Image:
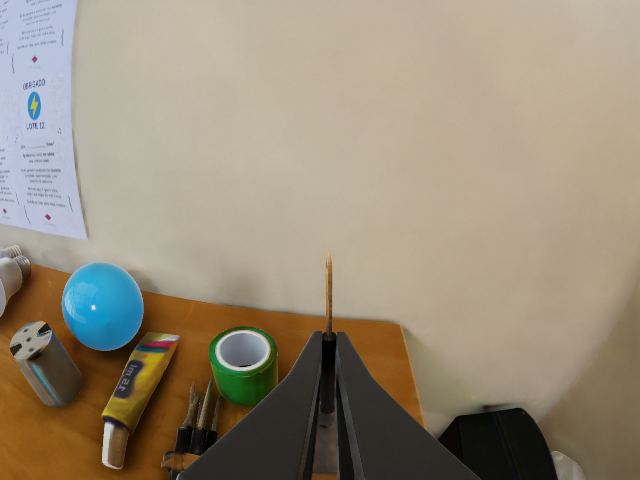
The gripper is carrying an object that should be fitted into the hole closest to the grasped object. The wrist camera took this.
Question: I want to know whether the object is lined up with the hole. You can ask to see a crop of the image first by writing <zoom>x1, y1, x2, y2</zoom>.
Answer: <zoom>270, 340, 370, 440</zoom>
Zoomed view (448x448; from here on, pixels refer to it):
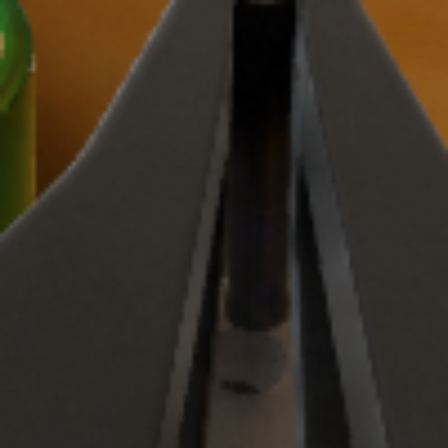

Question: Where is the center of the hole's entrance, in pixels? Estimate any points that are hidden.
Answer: [245, 359]

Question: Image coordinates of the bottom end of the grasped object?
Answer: [256, 308]

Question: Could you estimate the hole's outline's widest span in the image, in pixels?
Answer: 84 px

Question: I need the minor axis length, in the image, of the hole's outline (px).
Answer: 68 px

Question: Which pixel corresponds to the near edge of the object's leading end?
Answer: [250, 336]

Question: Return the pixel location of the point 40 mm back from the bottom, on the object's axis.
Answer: [262, 34]

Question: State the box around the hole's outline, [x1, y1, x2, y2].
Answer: [204, 325, 287, 395]

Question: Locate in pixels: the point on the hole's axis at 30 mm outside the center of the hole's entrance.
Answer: [277, 205]

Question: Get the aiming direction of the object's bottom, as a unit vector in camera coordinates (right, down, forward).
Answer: [0.00, 0.93, 0.37]

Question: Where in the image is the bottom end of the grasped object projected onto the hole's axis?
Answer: [252, 328]

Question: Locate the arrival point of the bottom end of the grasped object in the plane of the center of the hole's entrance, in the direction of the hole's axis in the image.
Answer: [249, 339]

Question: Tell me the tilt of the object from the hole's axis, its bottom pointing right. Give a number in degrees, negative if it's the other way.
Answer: 5.8

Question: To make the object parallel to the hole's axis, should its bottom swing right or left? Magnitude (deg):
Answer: left, 5.8°

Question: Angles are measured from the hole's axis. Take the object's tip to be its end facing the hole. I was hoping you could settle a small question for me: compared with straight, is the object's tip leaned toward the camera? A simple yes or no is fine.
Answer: Yes

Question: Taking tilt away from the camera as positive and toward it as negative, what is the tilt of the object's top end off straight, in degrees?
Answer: +3.8°

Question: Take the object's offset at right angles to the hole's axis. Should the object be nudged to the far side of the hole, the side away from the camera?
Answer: No

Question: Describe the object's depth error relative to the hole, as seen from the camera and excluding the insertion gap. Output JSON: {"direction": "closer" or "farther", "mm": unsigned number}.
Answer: {"direction": "farther", "mm": 2.6}
